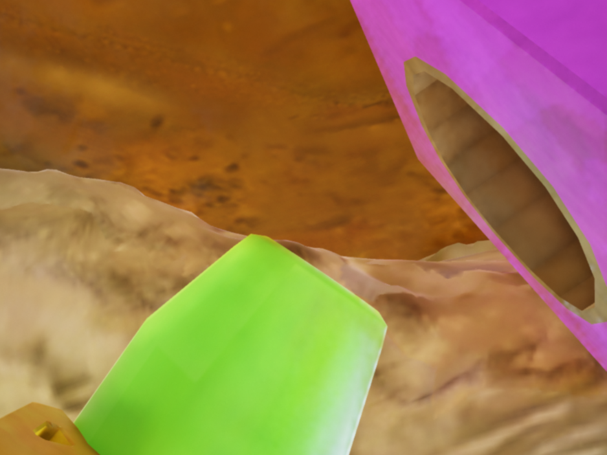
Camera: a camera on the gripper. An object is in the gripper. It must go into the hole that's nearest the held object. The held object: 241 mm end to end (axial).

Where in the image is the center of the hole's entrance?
[496, 192]
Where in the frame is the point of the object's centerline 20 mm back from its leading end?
[246, 388]
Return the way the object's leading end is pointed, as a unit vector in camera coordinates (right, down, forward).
[0.56, -0.83, 0.04]
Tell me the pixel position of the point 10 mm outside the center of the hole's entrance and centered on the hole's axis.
[435, 233]
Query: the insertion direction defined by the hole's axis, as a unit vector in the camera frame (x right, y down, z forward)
[0.81, -0.57, -0.10]
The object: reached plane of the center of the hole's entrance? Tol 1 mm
no
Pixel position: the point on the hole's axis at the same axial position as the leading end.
[338, 299]
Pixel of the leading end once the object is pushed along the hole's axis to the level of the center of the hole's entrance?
[475, 168]
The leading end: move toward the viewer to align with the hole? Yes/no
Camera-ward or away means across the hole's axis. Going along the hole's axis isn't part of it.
yes
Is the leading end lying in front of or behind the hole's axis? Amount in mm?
behind, 2.1 mm
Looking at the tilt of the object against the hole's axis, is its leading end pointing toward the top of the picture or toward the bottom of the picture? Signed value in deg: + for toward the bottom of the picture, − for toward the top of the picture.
-22
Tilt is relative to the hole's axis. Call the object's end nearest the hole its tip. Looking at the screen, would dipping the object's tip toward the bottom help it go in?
Yes
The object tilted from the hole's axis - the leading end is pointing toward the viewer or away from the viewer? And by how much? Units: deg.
away, 5°
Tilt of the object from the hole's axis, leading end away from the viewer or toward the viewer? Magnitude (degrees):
away, 5°
